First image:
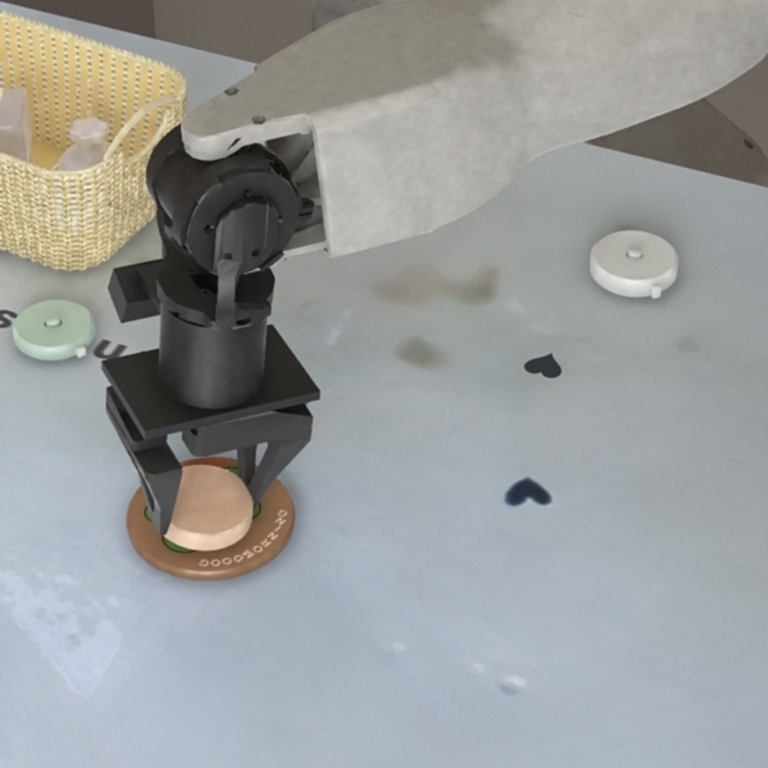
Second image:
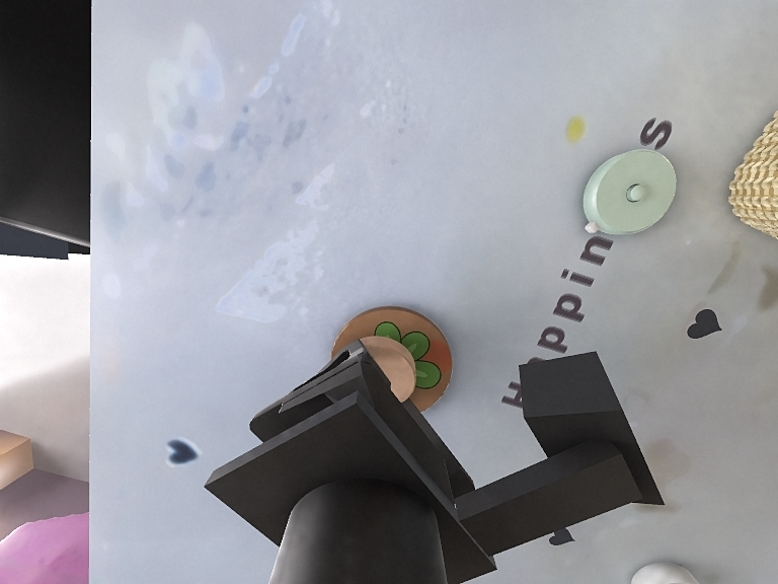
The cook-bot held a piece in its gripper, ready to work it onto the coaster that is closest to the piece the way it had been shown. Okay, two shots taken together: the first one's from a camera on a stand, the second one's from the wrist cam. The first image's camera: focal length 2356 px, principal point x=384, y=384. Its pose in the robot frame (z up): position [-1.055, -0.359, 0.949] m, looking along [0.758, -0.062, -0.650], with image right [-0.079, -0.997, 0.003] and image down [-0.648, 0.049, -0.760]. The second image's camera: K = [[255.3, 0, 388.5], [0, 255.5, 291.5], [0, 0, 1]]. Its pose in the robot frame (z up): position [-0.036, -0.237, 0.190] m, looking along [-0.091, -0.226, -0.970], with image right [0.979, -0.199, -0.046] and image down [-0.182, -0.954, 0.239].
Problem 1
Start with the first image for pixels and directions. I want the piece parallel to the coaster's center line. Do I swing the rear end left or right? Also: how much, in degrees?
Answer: 6° left

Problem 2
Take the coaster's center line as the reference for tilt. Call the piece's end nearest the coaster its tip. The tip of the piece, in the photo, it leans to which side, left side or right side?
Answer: left

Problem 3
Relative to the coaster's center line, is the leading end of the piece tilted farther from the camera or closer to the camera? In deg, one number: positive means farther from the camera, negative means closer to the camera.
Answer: 3

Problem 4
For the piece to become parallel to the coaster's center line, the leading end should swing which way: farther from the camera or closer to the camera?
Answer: Closer

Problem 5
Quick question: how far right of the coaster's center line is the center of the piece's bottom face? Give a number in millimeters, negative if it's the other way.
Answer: -5.0

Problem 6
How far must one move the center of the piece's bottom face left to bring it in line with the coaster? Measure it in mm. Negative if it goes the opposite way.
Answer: -5.0

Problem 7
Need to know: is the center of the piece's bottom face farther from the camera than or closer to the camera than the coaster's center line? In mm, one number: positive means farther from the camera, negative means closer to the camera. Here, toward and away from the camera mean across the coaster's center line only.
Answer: -8.5

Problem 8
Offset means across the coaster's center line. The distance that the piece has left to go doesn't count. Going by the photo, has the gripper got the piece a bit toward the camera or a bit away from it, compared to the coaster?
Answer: A bit toward the camera, 8.5 mm.
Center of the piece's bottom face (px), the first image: x=202, y=515
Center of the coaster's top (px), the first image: x=210, y=512
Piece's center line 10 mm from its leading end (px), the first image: x=203, y=503
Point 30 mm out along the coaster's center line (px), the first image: x=208, y=474
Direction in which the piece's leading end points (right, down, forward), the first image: [-0.12, 0.73, 0.67]
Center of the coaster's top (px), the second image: x=390, y=367
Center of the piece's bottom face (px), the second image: x=378, y=367
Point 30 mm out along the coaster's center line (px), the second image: x=388, y=390
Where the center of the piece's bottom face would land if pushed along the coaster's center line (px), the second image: x=378, y=363
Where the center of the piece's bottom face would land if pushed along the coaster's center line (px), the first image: x=202, y=523

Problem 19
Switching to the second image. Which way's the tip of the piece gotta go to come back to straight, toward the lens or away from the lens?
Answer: Away

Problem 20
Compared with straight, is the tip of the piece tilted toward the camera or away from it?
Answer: The tip is tilted 7° toward the camera.

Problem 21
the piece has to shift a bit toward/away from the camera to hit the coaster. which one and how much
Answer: away, 1.9 mm

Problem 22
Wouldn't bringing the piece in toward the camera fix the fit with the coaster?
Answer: No

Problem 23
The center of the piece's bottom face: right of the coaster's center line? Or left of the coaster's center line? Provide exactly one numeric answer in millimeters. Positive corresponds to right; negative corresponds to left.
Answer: -9.7

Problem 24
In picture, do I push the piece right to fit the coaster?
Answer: Yes
